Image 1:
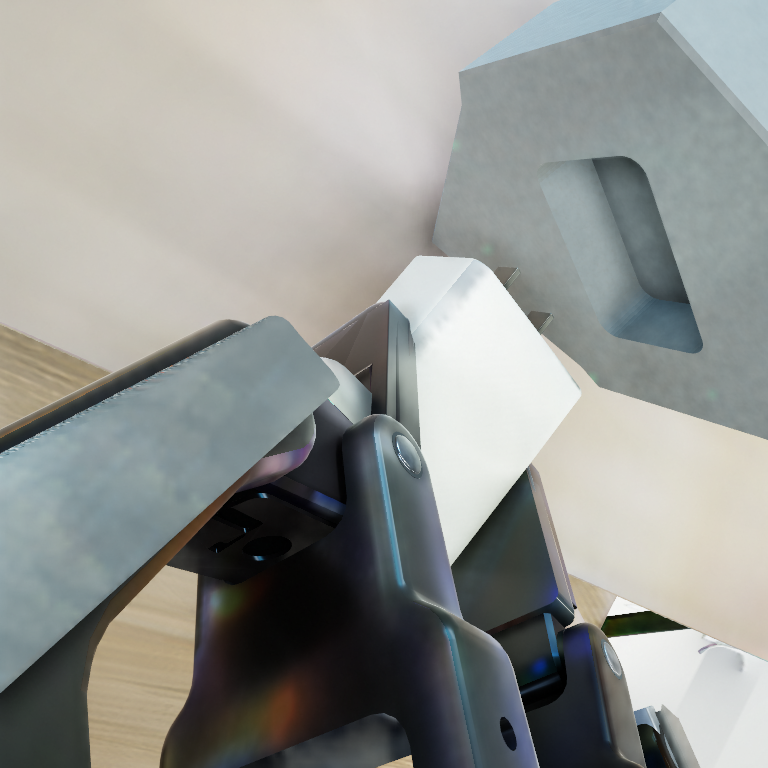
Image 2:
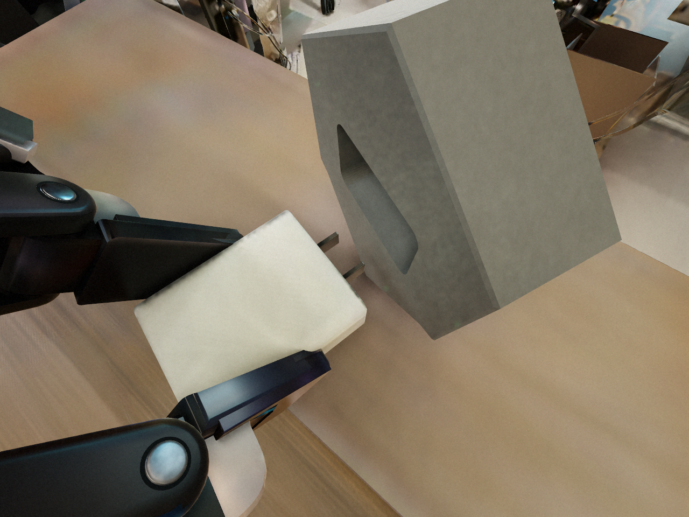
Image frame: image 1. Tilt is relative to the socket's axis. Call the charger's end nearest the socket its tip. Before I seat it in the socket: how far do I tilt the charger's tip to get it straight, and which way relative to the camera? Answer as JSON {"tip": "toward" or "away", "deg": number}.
{"tip": "away", "deg": 4}
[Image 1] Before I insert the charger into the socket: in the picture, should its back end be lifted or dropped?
Lifted
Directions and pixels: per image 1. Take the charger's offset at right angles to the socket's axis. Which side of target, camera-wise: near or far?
Far.
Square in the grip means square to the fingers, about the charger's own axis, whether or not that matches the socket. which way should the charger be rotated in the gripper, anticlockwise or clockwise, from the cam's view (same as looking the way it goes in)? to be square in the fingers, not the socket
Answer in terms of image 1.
anticlockwise
